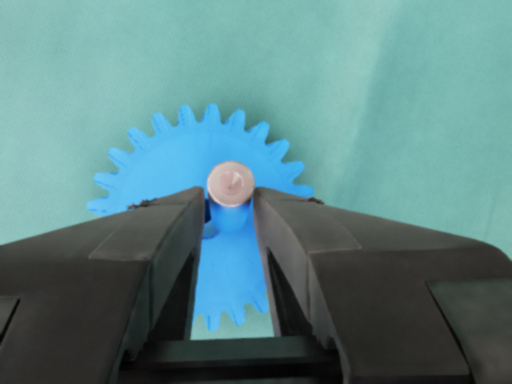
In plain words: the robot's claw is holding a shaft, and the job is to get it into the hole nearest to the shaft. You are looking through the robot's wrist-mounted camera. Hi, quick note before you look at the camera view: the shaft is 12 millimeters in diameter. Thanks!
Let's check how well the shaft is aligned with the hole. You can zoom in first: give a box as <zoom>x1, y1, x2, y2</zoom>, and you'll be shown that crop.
<zoom>170, 160, 300, 290</zoom>
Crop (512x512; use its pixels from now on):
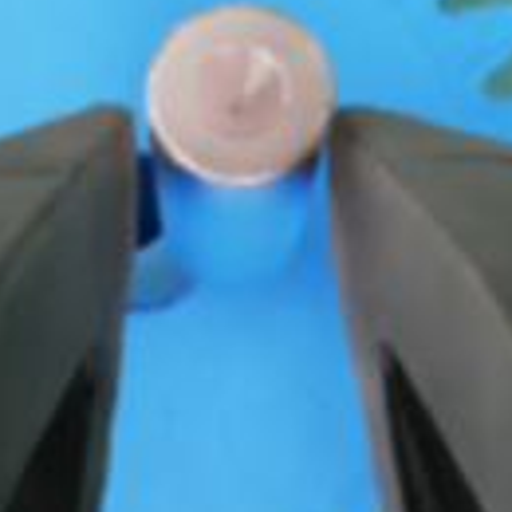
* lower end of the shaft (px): (230, 223)
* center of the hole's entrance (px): (141, 231)
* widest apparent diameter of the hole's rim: 153 px
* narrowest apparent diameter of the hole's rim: 150 px
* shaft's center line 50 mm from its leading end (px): (240, 91)
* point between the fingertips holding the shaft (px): (232, 149)
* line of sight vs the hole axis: 6°
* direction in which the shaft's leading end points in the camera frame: [-0.07, 0.22, 0.97]
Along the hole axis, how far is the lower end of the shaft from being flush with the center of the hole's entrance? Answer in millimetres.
Can't tell exactly from nearly end-on: about 0 to 14 mm. A look from the side would settle it.
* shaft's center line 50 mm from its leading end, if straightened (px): (318, 292)
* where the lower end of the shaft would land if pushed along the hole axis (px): (225, 220)
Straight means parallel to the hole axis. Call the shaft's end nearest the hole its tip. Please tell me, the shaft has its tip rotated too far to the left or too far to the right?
Too far to the right.
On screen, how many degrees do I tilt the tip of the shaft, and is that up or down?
15°, up
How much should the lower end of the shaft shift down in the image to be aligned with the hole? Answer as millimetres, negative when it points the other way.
1
